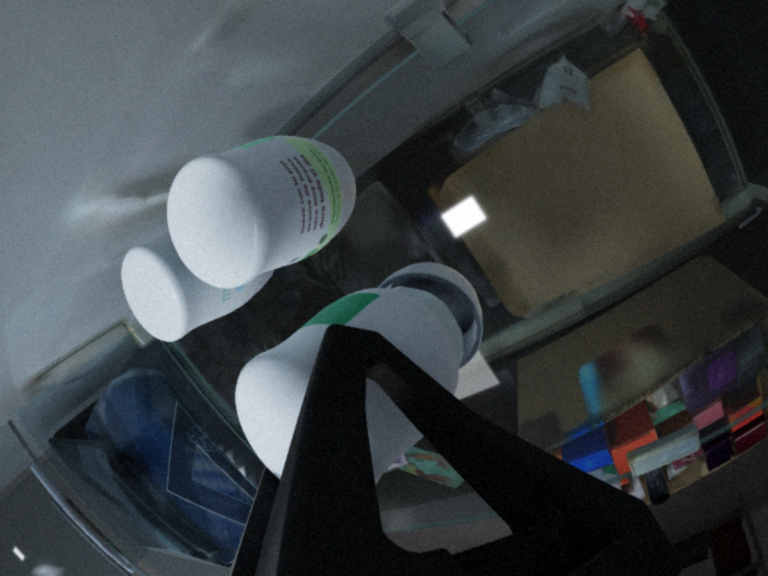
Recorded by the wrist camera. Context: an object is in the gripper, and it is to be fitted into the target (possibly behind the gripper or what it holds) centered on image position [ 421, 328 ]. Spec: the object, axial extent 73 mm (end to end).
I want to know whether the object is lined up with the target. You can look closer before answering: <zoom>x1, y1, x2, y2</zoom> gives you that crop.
<zoom>290, 170, 530, 410</zoom>
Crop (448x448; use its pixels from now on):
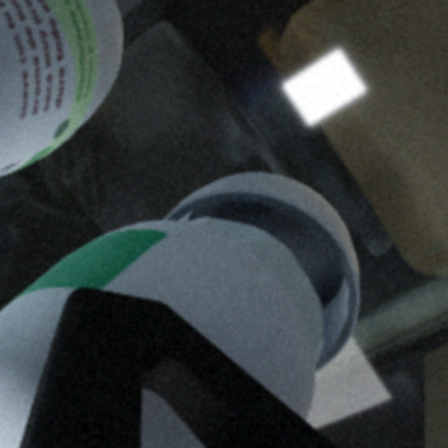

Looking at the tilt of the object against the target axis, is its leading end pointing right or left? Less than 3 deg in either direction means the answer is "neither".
Right

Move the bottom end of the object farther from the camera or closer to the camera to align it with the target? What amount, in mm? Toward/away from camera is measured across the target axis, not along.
Farther, 0.4 mm

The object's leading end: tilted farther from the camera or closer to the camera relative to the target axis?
Farther

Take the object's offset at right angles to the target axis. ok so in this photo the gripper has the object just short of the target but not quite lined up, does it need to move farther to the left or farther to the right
farther to the right

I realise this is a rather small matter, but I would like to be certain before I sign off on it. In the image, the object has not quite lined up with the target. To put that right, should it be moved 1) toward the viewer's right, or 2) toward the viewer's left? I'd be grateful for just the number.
1

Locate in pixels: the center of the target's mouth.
x=246, y=295

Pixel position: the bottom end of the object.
x=223, y=318

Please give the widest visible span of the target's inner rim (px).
201 px

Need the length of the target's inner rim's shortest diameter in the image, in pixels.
171 px

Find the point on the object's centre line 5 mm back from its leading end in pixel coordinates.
x=213, y=326

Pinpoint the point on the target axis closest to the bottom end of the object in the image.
x=233, y=324

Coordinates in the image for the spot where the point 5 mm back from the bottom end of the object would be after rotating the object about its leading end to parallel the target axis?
x=217, y=330

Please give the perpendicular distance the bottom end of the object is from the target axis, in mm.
2.6 mm
